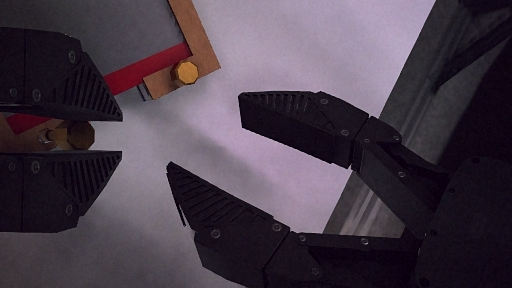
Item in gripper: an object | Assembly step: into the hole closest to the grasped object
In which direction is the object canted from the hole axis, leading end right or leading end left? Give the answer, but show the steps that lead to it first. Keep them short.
Leading end at [43, 135]
30 mm back along its center line: [75, 135]
If it were straight, that would be at [46, 137]
The difference has a component of 29.4 px right
At about 2.26 px/mm, that's 29.4 / 2.26 = 13.0 mm
Its back end leans asin(13.0 / 30) = 26° that way, so its leading end points left
=> Left
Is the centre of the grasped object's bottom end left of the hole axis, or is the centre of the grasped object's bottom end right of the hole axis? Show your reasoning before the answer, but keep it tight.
Leading end at [43, 135], hole at [46, 136]
Gap along the axis ≈ 7.8 mm
Pushed straight in, it lands at [42, 134]
Its miss has a component of 4.0 px left
Scale that way ≈ 2.01 px/mm
Offset = 4.0 / 2.01 = 2.0 mm
=> Left
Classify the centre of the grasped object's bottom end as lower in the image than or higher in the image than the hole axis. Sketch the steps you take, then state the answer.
Leading end at [43, 135], hole at [46, 136]
Gap along the axis ≈ 7.8 mm
Pushed straight in, it lands at [42, 134]
Its miss has a component of 2.0 px up in the image
Scale that way ≈ 1.8 px/mm
Offset = 2.0 / 1.8 = 1.1 mm
=> Higher
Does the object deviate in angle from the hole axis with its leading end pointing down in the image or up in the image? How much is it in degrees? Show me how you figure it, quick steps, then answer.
Leading end at [43, 135]
30 mm back along its center line: [75, 135]
If it were straight, that would be at [46, 137]
The difference has a component of 1.3 px up in the image
At about 2.05 px/mm, that's 1.3 / 2.05 = 0.6 mm
Its back end leans asin(0.6 / 30) = 1° that way, so its leading end points down in the image
=> 1° down
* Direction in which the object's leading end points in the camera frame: [-0.82, -0.01, 0.57]
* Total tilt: 26°
